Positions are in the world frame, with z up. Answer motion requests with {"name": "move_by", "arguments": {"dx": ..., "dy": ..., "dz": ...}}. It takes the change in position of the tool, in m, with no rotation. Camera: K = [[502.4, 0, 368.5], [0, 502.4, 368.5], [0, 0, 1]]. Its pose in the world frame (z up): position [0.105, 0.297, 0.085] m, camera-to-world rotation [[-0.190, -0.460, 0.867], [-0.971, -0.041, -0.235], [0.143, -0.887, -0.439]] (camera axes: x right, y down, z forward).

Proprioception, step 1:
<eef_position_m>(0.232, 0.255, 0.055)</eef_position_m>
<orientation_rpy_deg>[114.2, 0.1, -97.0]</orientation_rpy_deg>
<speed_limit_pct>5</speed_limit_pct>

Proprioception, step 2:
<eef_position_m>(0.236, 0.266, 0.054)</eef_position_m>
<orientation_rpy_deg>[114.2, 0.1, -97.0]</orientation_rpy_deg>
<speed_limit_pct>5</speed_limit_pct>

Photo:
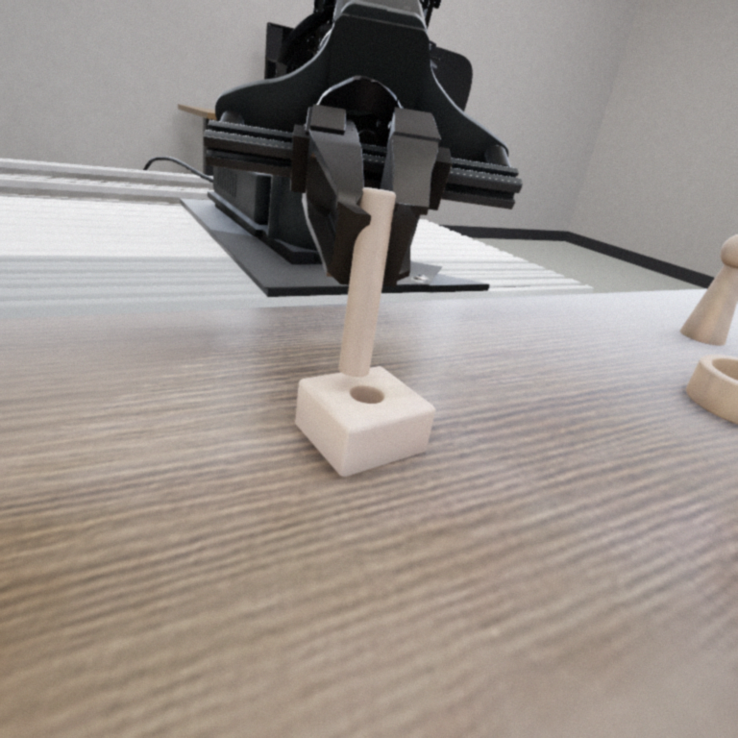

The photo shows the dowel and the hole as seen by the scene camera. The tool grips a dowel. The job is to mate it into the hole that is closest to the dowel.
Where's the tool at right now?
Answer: (0.236, 0.266, 0.054)
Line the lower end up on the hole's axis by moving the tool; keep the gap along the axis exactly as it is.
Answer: {"name": "move_by", "arguments": {"dx": -0.005, "dy": -0.004, "dz": 0.000}}
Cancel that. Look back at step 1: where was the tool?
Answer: (0.232, 0.255, 0.055)
